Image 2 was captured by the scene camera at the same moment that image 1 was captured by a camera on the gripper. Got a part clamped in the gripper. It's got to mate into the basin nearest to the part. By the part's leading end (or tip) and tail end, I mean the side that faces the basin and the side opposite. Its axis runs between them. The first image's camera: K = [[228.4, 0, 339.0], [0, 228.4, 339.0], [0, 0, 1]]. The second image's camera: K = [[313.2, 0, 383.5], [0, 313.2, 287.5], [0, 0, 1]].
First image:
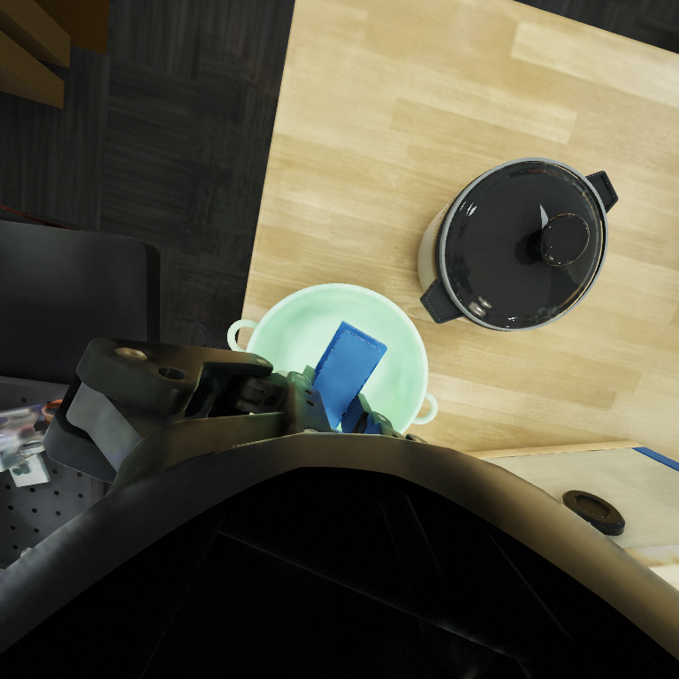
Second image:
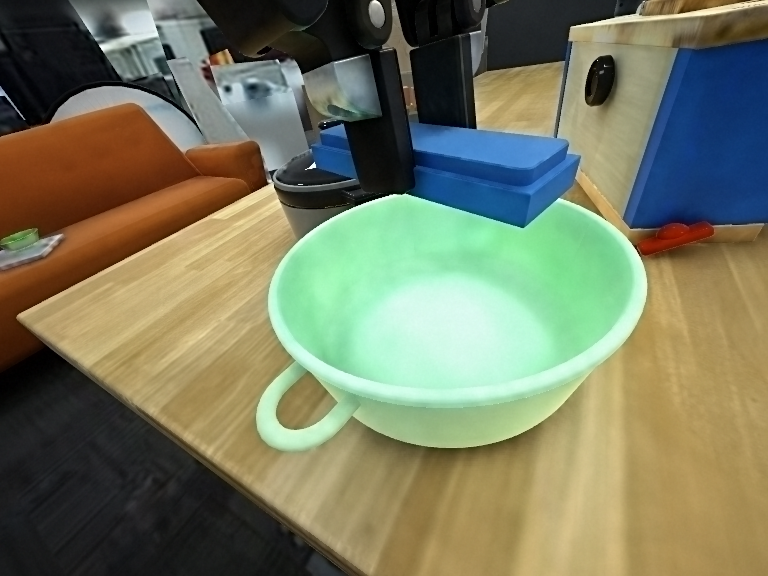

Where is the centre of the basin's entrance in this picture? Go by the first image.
[336, 378]
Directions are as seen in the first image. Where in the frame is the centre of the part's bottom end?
[327, 392]
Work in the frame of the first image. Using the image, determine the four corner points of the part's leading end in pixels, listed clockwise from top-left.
[342, 320], [385, 344], [314, 455], [275, 435]
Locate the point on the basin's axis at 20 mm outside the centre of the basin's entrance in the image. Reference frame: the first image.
[336, 386]
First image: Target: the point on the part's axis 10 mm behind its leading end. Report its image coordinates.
[326, 399]
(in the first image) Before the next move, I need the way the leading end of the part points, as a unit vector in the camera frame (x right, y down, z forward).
[0.02, -0.21, 0.98]
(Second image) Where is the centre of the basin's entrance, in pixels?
[435, 249]
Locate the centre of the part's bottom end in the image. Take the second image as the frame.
[422, 175]
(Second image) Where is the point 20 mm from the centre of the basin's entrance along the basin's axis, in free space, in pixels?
[432, 208]
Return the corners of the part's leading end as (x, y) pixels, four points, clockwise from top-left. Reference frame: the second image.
[315, 168], [368, 147], [573, 186], [523, 229]
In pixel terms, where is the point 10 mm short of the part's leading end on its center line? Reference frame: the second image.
[421, 147]
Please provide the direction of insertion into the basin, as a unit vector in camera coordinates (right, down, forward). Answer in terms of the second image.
[0.15, 0.79, 0.60]
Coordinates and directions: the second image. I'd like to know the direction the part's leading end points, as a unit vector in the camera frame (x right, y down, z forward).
[0.11, 0.76, 0.64]
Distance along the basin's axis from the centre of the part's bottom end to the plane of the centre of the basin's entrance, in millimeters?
36 mm
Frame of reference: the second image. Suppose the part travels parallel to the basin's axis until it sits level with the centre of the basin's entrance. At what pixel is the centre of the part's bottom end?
[428, 256]
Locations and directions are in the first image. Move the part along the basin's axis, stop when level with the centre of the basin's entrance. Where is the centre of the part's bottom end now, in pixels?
[329, 375]
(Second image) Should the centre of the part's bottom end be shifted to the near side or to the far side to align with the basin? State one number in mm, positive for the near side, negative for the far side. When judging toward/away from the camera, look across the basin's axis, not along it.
-5
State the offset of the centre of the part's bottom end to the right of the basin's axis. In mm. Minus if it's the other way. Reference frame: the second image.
-3
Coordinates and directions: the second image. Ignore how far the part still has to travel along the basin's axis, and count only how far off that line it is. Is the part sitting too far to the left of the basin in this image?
Yes
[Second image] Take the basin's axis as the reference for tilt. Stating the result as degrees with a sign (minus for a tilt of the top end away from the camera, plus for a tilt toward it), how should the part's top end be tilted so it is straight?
-2°
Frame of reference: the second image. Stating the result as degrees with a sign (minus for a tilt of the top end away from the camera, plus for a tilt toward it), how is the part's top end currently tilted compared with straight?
+2°
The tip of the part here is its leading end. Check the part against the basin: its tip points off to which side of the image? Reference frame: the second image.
Left
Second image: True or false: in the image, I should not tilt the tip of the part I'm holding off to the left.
True
